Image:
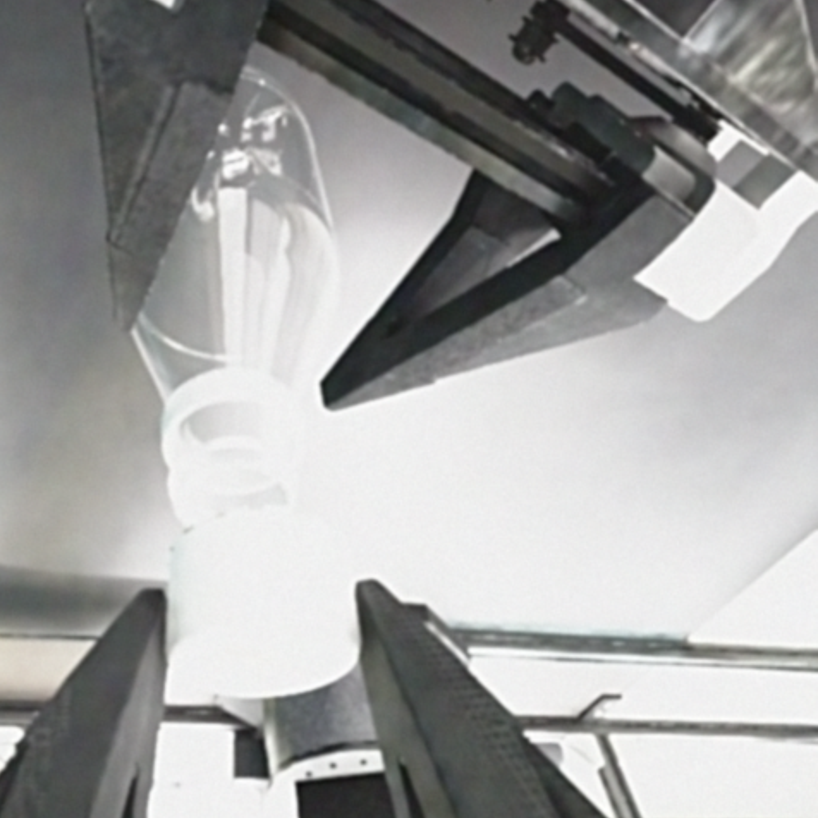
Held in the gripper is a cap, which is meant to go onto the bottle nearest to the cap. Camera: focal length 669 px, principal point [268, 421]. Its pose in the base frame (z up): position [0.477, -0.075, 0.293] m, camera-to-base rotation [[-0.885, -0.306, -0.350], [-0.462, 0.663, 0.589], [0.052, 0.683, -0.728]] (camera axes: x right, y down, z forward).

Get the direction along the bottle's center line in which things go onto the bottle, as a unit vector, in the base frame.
[0.00, 0.00, -1.00]

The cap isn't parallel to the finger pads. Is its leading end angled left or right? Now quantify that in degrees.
0°

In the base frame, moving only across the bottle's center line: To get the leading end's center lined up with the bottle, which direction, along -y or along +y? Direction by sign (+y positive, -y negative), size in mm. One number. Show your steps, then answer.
Move right ≈ -4.2 mm, along [-0.89, -0.46, 0.00]
Move farther from the camera ≈ 9.5 mm, along [-0.46, 0.89, 0.00]
y: -4.2 × -0.46 + 9.5 × 0.89 = 10.4 mm
=> +10.4

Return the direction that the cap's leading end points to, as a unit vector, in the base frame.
[0.04, -0.08, -1.00]

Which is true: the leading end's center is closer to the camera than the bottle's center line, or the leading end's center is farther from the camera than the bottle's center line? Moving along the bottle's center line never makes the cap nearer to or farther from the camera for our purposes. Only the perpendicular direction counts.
closer

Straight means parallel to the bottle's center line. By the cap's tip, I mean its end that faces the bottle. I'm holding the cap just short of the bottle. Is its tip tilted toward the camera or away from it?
Toward the camera.

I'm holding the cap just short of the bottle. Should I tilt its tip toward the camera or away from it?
Away from the camera.

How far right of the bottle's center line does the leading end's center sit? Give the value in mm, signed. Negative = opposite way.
+4.2

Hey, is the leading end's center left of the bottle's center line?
no

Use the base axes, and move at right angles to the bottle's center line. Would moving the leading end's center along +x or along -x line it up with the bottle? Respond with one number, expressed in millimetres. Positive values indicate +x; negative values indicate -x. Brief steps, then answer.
Move right ≈ -4.2 mm, along [-0.89, -0.46, 0.00]
Move farther from the camera ≈ 9.5 mm, along [-0.46, 0.89, 0.00]
x: -4.2 × -0.89 + 9.5 × -0.46 = -0.6 mm
=> -0.6

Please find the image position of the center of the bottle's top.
[234, 503]

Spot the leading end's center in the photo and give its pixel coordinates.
[259, 556]

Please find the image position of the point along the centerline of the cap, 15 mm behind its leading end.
[263, 641]

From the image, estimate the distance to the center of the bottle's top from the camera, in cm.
13.6 cm

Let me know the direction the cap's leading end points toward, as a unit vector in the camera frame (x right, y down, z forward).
[-0.05, -0.74, 0.67]

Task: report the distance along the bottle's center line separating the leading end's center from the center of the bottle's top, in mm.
19.8 mm

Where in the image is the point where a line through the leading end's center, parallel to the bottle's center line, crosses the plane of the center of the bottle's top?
[255, 470]
